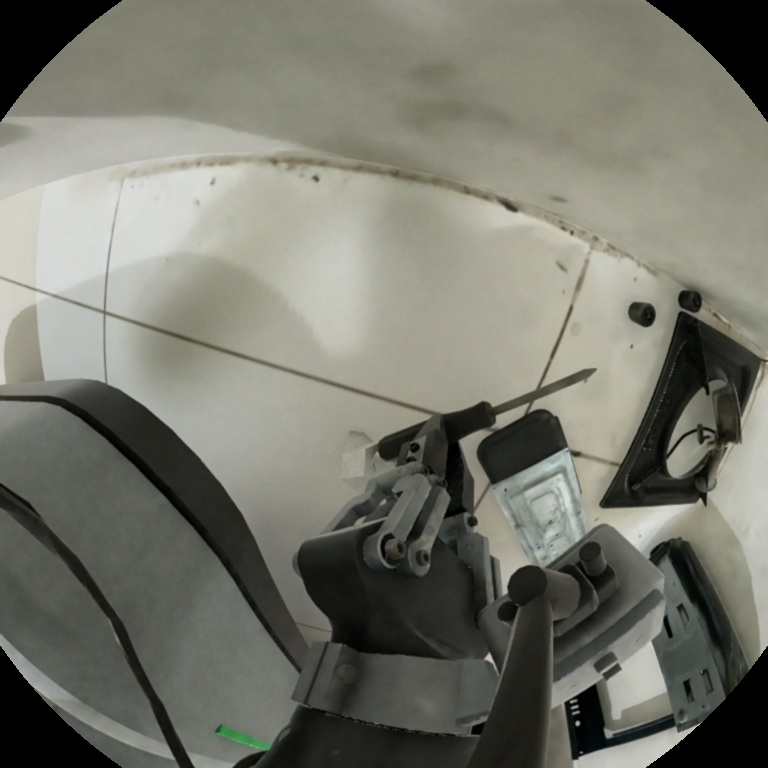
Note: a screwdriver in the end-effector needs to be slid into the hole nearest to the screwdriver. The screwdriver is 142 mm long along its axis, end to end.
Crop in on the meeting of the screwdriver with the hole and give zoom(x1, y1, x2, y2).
zoom(340, 370, 490, 520)
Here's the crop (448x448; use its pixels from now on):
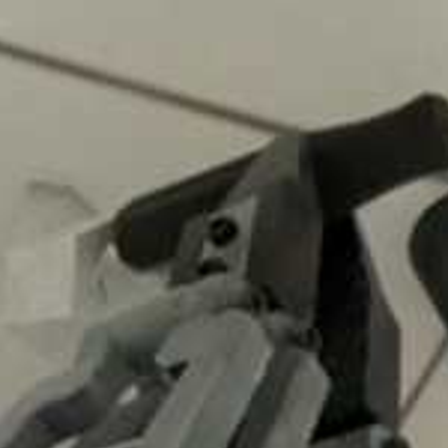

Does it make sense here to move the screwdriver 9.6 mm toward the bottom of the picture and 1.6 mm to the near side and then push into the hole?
No. Tilt the screwdriver's back end 4° toward the bottom of the picture and 9° to the near side, pivoting on its leading end. Then make that move, and slide it straight in.

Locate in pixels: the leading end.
(132, 241)

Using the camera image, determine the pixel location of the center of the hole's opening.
(128, 285)

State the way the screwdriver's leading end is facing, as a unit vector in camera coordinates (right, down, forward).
[-0.73, 0.37, 0.58]

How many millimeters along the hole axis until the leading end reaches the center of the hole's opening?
2.4 mm

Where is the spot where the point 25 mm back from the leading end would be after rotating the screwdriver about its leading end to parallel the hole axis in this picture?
(208, 223)

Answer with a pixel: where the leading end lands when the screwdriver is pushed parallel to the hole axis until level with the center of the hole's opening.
(125, 243)

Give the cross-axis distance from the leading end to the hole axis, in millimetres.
9.7
